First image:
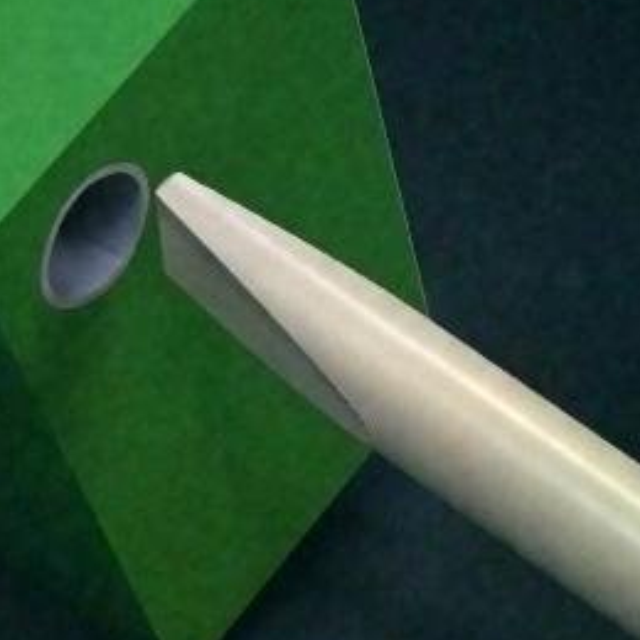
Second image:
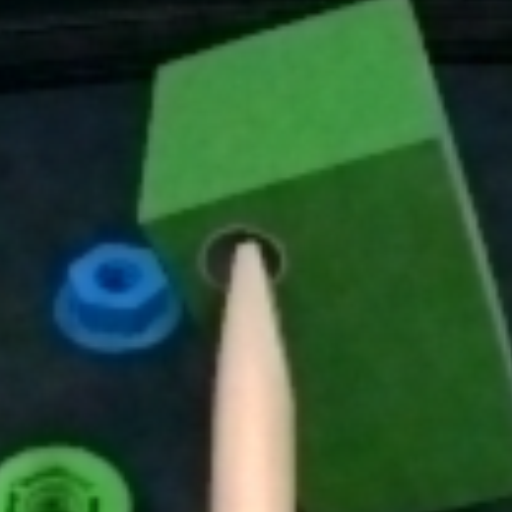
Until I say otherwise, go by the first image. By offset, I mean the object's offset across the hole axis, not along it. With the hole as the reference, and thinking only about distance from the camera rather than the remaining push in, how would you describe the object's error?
Closer to the camera than the target

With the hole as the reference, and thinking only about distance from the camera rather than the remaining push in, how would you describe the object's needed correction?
Further from the camera

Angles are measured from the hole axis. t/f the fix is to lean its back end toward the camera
true

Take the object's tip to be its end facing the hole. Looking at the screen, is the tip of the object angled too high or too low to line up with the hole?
Too high

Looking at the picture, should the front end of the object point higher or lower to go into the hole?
lower

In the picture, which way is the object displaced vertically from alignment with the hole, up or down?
Up

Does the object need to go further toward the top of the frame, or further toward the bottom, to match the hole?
Further toward the bottom

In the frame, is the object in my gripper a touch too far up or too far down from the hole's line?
up
